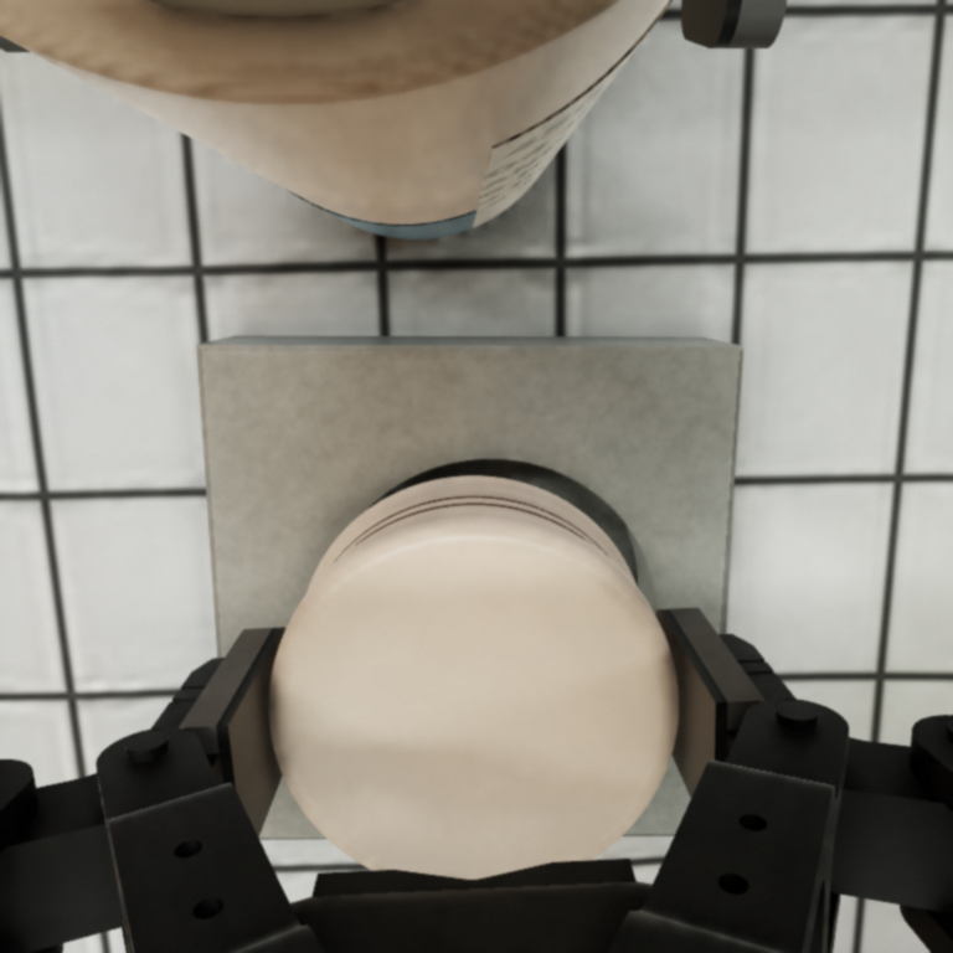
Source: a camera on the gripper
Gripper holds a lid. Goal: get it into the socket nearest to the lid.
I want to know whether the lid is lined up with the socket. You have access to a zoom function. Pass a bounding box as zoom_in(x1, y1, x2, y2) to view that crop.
zoom_in(110, 320, 690, 900)
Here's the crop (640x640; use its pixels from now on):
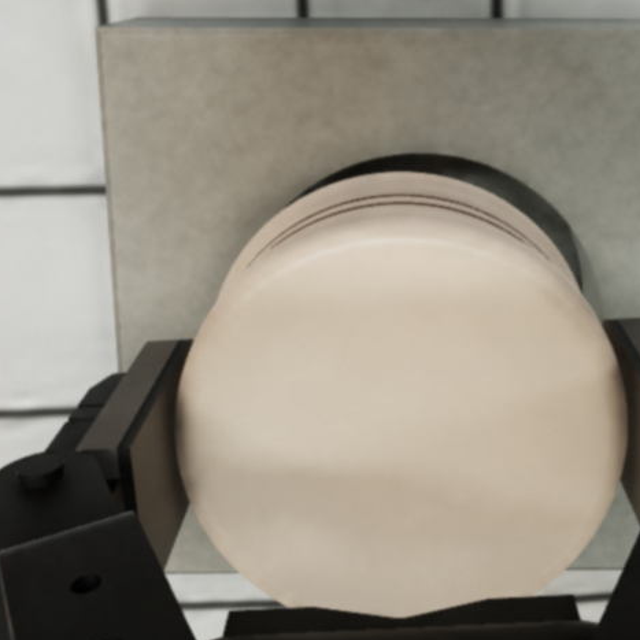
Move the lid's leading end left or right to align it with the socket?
Right
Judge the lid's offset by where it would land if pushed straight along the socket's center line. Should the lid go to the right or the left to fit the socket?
It should go to the right.
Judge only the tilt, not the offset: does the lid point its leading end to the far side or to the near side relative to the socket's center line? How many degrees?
Near side, 1°
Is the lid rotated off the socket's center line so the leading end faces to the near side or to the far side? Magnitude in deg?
Near side, 1°
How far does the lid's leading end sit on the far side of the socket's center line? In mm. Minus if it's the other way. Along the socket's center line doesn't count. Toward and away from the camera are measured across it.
0
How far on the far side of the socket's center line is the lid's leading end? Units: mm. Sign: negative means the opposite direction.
0
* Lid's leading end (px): (400, 354)
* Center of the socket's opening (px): (418, 335)
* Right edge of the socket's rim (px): (603, 322)
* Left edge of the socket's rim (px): (233, 347)
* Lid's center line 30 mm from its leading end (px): (402, 443)
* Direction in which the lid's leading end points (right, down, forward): [-0.01, -0.23, 0.97]
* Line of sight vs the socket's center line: 23°
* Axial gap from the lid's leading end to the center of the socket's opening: 7 mm
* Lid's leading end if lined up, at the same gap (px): (419, 351)
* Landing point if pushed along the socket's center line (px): (399, 338)
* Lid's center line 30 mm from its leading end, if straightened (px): (403, 441)
